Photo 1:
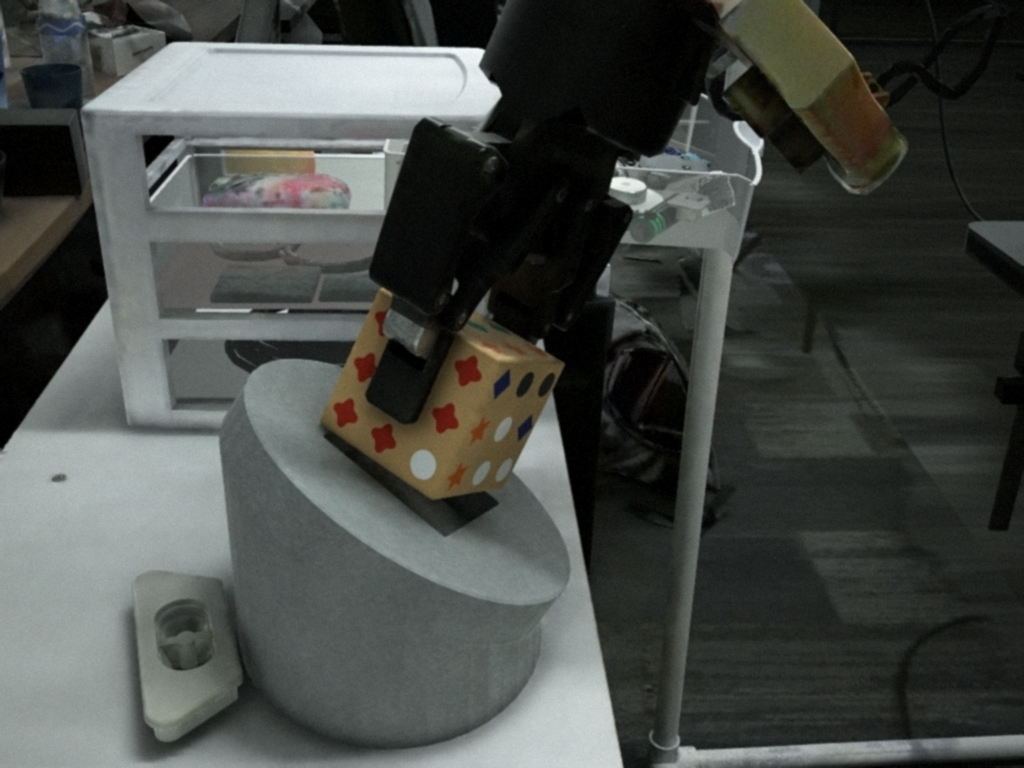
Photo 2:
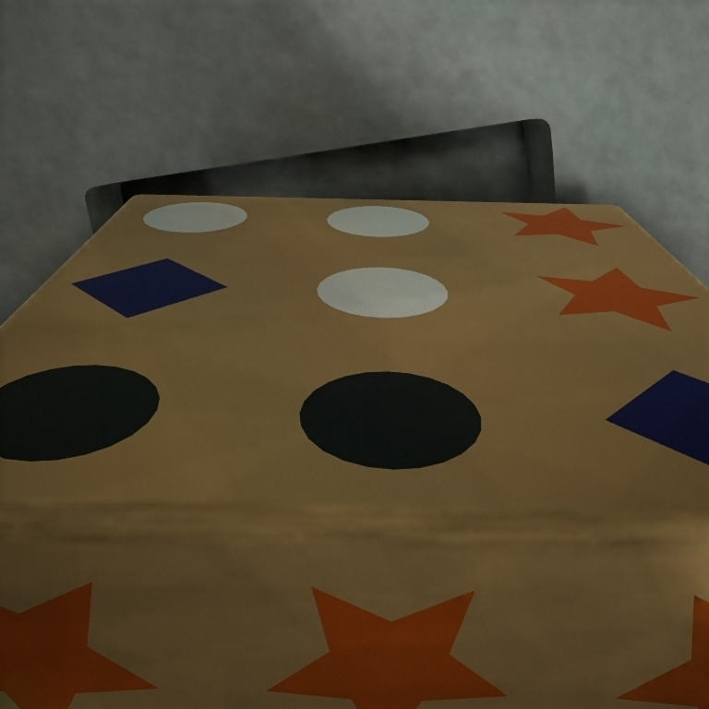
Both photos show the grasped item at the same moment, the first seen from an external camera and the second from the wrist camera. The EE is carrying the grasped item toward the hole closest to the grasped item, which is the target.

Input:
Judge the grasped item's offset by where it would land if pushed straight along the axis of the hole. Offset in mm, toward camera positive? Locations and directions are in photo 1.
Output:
1.5 mm
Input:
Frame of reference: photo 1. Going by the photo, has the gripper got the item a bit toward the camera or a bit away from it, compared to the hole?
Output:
A bit toward the camera, 1.5 mm.
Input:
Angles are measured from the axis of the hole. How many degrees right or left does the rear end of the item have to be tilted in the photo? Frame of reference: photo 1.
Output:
8° right.
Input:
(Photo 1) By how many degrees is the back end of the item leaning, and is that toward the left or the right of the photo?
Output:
8°, toward the left.
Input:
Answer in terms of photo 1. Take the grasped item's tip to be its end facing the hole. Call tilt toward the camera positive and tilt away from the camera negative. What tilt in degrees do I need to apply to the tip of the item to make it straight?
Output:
-4°
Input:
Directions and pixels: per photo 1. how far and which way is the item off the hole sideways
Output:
3.7 mm left
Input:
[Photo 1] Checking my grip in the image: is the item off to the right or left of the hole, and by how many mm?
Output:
Left, 3.7 mm
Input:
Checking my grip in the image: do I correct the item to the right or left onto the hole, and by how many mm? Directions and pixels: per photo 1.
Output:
Right, 3.7 mm
